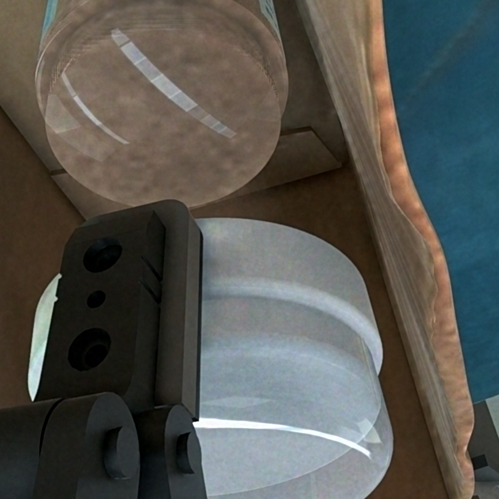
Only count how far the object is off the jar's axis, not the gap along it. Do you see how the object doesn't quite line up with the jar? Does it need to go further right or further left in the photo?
It needs to go further left.

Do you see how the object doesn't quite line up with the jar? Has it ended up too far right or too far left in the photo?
It's ended up too far right.

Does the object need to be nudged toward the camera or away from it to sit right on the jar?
Toward it
